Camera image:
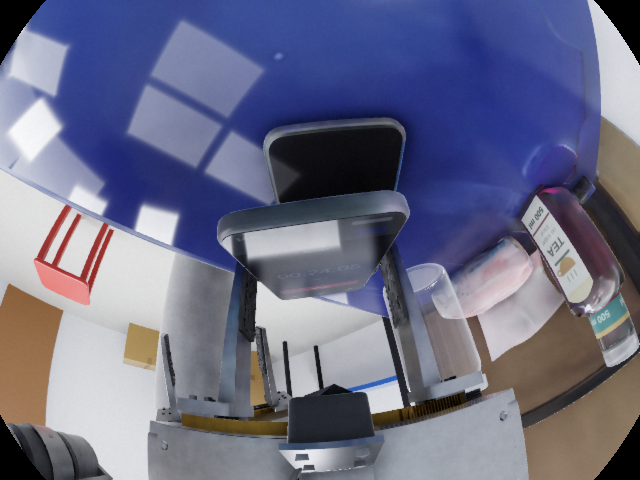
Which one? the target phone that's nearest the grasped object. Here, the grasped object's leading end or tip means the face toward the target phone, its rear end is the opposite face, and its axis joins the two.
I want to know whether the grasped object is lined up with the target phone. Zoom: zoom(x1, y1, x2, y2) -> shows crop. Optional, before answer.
zoom(150, 30, 520, 400)
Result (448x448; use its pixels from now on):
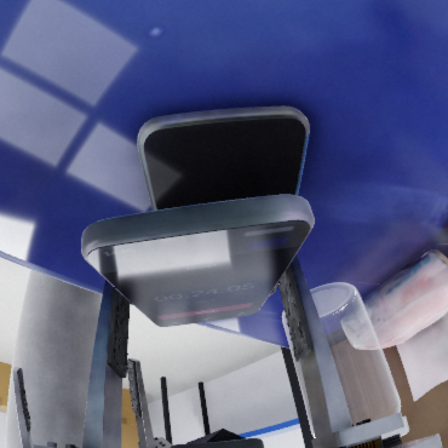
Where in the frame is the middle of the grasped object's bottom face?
[202, 279]
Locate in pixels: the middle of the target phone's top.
[228, 240]
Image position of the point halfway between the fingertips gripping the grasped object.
[202, 269]
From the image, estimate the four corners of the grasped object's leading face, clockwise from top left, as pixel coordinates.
[72, 221], [315, 188], [255, 302], [156, 316]
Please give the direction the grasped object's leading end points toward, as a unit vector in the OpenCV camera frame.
[-0.14, -0.91, 0.38]
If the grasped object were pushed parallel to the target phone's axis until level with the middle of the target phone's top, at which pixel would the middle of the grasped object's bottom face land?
[196, 238]
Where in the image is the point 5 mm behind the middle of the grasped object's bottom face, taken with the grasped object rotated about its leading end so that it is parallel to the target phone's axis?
[204, 287]
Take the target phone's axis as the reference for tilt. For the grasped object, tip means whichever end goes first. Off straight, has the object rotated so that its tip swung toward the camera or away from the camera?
Toward the camera
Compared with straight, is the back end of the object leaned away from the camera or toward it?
Away from the camera
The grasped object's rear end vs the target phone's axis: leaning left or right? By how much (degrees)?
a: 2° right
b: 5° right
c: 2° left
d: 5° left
c
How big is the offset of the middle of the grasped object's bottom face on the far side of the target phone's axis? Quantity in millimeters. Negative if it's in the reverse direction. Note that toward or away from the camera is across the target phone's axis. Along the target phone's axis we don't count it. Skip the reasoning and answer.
-6.8
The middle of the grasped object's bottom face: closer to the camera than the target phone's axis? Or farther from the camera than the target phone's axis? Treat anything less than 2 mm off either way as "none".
Closer
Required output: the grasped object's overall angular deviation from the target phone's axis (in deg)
16°
